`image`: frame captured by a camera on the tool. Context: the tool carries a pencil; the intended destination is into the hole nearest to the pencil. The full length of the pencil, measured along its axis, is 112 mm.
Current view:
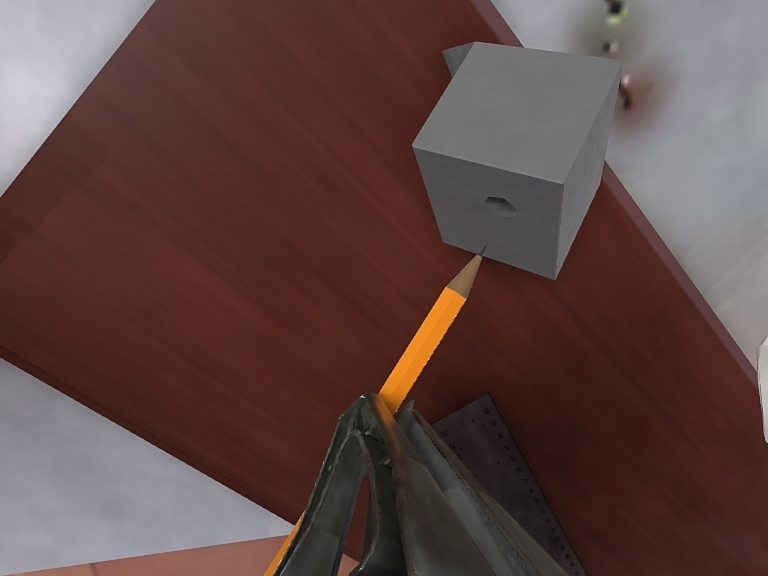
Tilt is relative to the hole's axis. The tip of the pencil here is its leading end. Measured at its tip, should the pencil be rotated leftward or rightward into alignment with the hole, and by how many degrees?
Leftward, 4°
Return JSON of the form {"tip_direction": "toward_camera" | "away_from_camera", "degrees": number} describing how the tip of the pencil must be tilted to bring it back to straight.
{"tip_direction": "away_from_camera", "degrees": 12}
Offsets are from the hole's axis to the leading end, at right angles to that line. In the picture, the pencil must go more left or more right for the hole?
More left
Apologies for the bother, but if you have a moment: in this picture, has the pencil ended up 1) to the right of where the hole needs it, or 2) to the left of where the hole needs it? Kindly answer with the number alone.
1
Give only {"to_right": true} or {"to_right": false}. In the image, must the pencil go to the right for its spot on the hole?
{"to_right": false}
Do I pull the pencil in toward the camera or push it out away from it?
Pull it in toward the camera, 2.1 mm.
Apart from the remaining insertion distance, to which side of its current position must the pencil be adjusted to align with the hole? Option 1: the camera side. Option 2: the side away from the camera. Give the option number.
1
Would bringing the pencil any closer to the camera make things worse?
No
